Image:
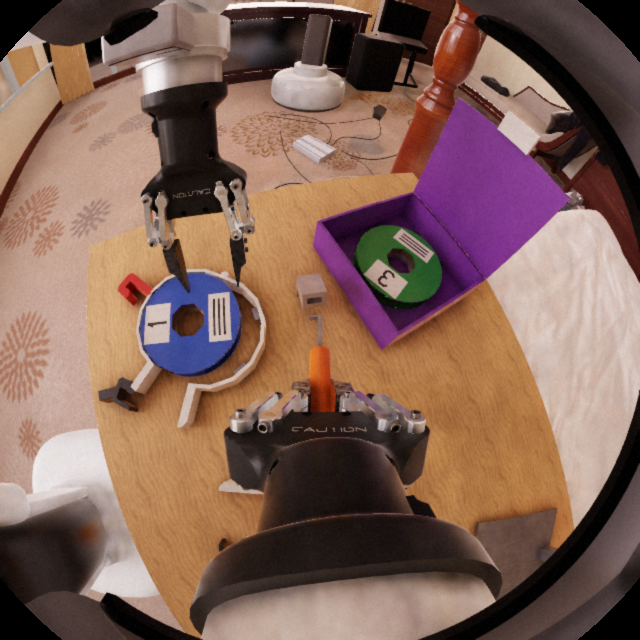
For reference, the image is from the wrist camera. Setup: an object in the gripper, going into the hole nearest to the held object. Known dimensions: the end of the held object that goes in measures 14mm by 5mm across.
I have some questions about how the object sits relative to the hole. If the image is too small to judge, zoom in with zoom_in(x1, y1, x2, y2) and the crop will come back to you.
zoom_in(260, 270, 360, 370)
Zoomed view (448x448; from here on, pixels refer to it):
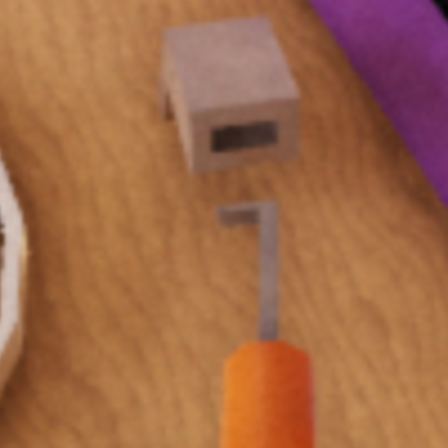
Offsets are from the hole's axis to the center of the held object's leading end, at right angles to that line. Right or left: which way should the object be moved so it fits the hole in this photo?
right
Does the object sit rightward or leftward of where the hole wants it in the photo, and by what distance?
Leftward, 5.1 mm
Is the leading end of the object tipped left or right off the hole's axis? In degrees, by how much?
12° right
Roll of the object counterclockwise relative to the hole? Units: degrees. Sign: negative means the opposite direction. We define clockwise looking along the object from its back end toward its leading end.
7
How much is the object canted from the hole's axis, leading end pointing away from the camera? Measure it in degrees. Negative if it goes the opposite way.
4
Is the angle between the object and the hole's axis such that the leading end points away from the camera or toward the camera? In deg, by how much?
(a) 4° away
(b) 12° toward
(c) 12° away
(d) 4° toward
a
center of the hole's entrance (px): x=245, y=136
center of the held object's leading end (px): x=247, y=210
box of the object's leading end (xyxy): [215, 199, 279, 221]
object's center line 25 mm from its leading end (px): x=245, y=285
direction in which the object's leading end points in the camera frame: [0.00, -0.65, 0.76]
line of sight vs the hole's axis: 39°
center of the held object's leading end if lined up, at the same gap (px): x=268, y=202
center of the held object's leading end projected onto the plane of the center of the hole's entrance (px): x=225, y=144
